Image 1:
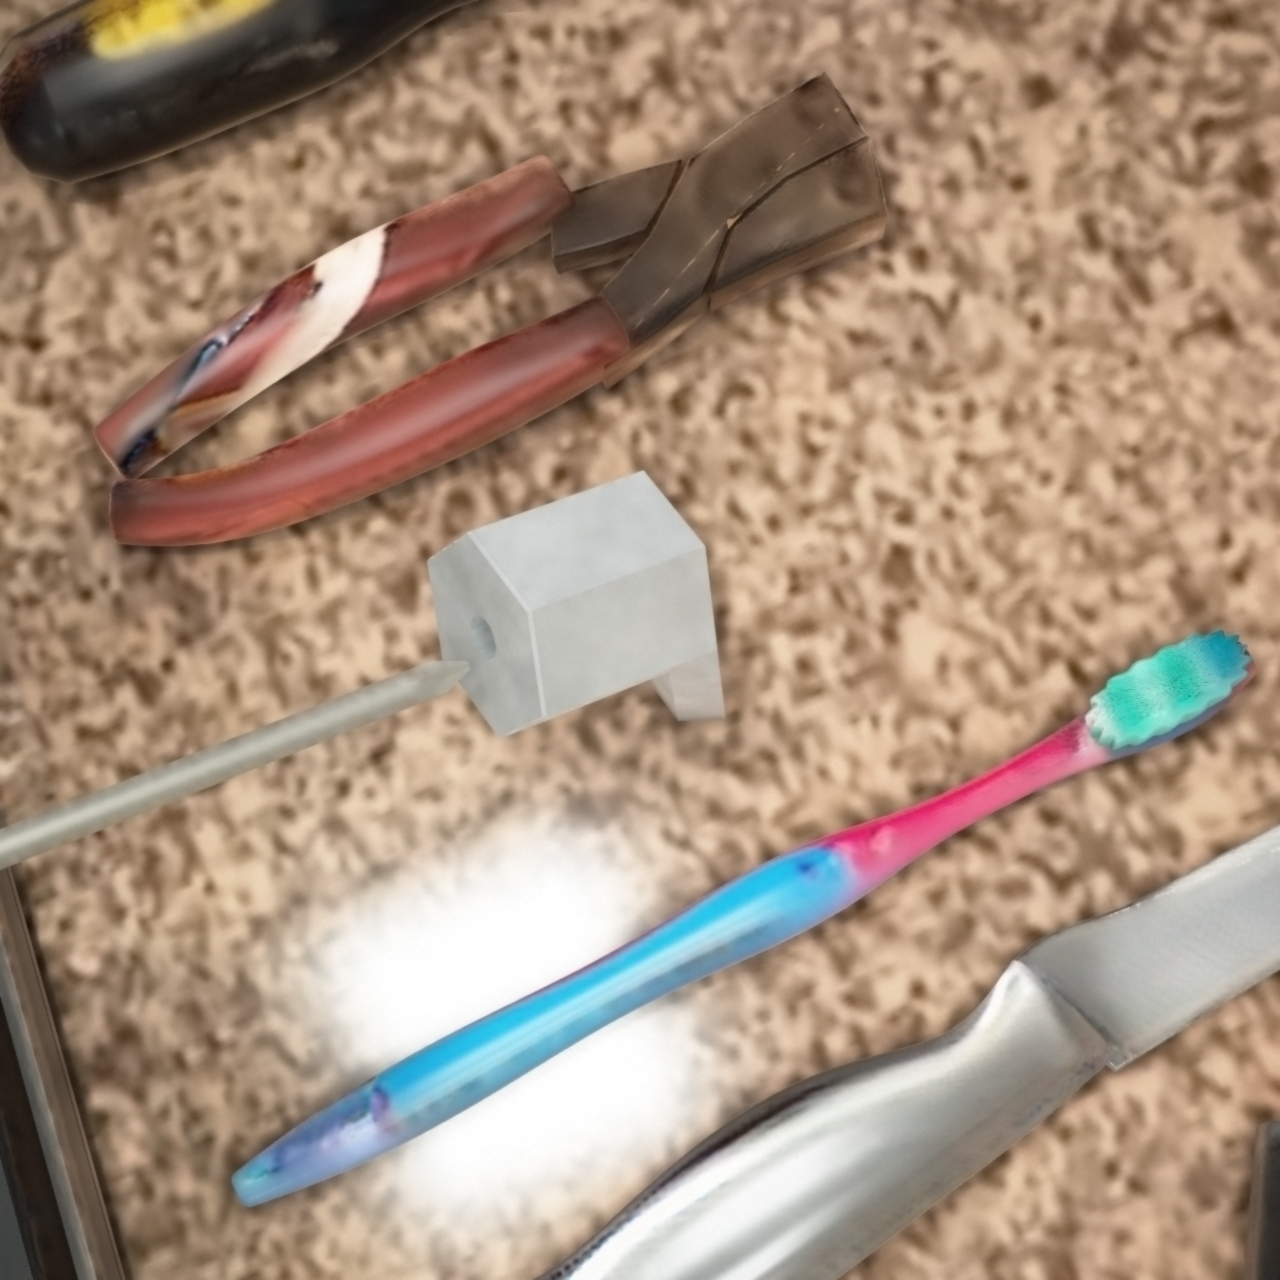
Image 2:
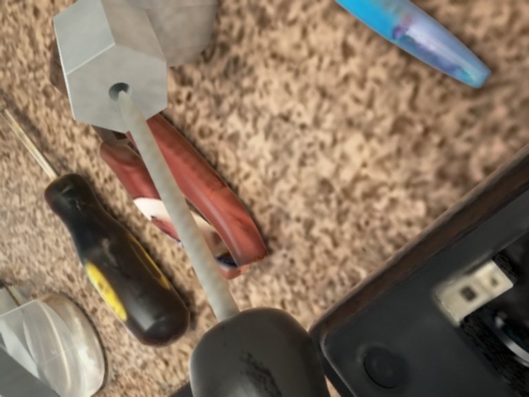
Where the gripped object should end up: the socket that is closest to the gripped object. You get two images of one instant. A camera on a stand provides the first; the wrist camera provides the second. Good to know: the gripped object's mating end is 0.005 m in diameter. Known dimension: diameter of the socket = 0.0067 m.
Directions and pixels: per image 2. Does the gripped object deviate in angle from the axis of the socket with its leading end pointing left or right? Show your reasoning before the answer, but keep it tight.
Leading end at (121, 92)
50 mm back along its center line: (186, 227)
If it were straight, that would be at (164, 226)
The difference has a component of 21.3 px right
At about 4.44 px/mm, that's 21.3 / 4.44 = 4.8 mm
Its rear end leans asin(4.8 / 50) = 6° that way, so its leading end points left
So: Left
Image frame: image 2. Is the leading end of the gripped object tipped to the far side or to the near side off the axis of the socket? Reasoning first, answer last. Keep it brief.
If it were straight, the gripped object would be seen about 38° from end-on
It's seen about 42° from end-on
Its rear end leans 42 - 38 = 4° to the far side, so its leading end points to the near side
So: Near side
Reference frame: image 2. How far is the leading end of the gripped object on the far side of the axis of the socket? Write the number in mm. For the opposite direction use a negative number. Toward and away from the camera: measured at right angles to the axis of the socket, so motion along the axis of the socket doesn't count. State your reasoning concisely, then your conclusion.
Image 2: leading end at (121, 92), socket at (120, 92)
Image 1: leading end at (468, 665), socket at (483, 637)
Let g be the gap along the axis, d the offset away from image 2's camera, and s the offset to the right in image 2
s ≈ 0.4 mm
In image 2 it looks 0.1 mm out along the axis: 0.61 g + 0.79 d = 0.1
In image 1 it looks 3.3 mm out along the axis: 0.9 g + 0.29 d + 0.31 s = 3.3
Solving: g = 4.6 mm, d = -3.5 mm
So: -3.5
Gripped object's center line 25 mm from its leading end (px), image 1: (306, 729)
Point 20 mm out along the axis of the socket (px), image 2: (134, 137)
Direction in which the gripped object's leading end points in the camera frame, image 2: [-0.44, -0.73, 0.53]
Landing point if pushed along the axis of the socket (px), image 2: (118, 81)
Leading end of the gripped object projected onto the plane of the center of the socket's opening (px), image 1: (497, 654)
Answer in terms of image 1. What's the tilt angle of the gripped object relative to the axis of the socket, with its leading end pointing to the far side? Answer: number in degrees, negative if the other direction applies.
-7
